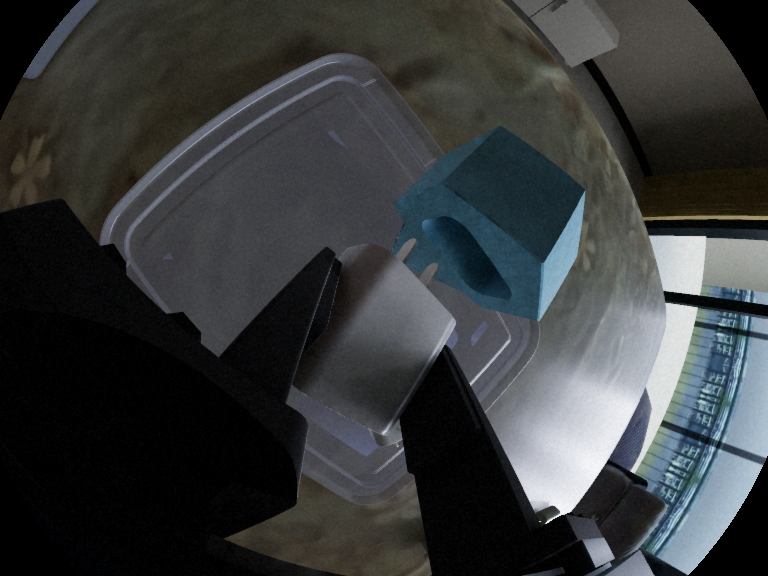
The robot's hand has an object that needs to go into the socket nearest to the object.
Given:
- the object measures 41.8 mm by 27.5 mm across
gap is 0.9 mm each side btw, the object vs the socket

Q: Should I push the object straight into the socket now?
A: Not yet. Swing the object's tail end 8° left and 7° to the far side, pivoting on its leading end. Turn it 7° counterclockwise, as seen from its tail end. Move the object 0.0136 m right and 0.0104 m to the far side. Then guide it straight in.

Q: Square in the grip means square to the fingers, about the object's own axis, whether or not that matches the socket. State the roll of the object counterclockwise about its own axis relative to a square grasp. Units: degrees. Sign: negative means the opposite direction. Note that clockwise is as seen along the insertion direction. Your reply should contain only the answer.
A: -10
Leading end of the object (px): (425, 252)
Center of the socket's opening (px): (466, 260)
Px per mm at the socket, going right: 2.5
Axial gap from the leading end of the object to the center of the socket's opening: 0.0128 m
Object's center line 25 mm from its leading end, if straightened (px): (377, 305)
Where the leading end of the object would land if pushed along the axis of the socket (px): (447, 227)
